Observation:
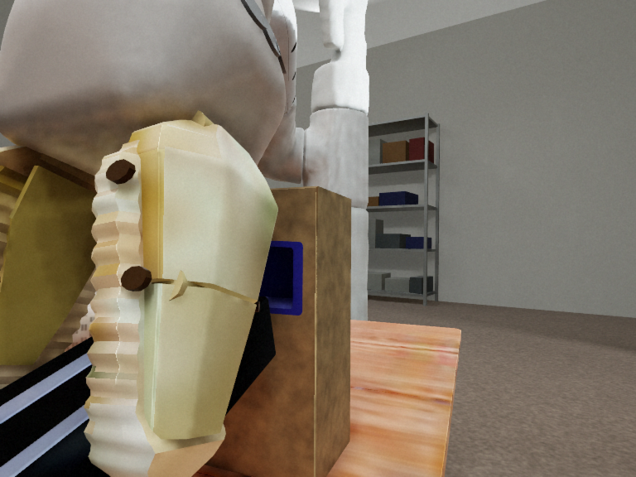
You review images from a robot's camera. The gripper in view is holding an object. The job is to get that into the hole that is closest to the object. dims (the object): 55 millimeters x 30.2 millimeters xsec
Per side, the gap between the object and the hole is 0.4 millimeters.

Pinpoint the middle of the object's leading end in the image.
(222, 321)
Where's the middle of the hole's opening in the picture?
(244, 275)
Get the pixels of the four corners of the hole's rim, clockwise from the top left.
(201, 245), (293, 246), (292, 309), (200, 302)
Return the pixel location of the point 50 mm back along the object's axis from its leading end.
(144, 384)
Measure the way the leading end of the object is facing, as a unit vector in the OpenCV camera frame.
[0.35, -0.28, 0.89]
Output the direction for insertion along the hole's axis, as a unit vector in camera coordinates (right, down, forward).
[0.37, 0.02, 0.93]
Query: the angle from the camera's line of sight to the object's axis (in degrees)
44.1°
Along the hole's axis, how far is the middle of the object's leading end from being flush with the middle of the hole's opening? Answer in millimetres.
19.0 mm
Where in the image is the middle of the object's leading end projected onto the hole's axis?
(223, 278)
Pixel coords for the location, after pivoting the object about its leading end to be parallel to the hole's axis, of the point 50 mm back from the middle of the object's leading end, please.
(139, 344)
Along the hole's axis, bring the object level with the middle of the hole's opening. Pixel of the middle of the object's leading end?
(243, 314)
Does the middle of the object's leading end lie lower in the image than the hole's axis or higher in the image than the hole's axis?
Lower
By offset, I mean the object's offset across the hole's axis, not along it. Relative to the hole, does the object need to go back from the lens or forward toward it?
Forward toward the lens, 4.6 mm.
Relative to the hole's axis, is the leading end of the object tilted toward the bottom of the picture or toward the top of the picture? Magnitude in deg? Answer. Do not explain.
Up, 17.2°
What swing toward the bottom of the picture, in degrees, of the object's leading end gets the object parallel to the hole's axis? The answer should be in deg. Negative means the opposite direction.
17.2
